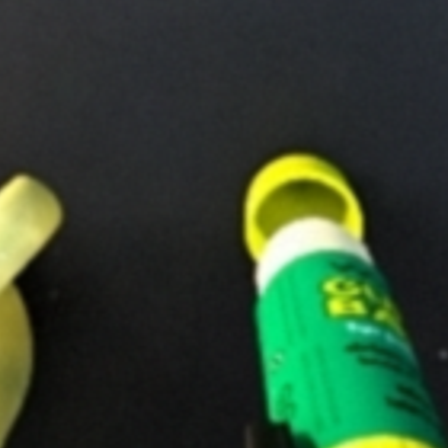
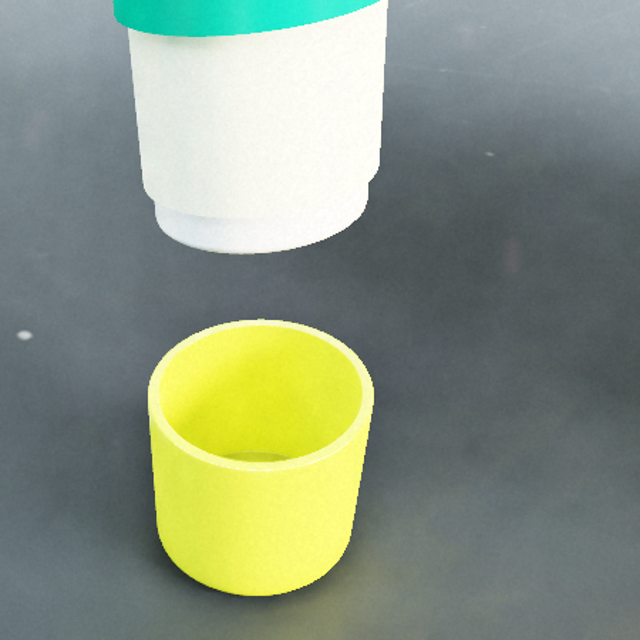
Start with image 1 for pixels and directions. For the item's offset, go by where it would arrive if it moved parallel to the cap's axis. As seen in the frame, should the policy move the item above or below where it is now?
Above

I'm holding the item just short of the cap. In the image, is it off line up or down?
down

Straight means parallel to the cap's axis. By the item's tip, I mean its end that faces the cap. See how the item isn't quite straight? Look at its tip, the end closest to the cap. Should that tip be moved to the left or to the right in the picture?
Right

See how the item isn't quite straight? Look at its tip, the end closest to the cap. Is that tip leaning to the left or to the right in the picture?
Left

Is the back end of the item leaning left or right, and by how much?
Right, 4°

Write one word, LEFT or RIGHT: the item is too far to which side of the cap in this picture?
RIGHT

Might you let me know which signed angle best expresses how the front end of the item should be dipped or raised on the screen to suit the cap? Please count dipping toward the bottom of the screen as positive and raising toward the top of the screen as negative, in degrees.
+10°

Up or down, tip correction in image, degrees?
Down 10°

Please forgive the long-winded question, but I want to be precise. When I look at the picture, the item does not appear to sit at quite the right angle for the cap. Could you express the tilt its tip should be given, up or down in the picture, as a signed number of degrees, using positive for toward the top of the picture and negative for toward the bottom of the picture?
-10°
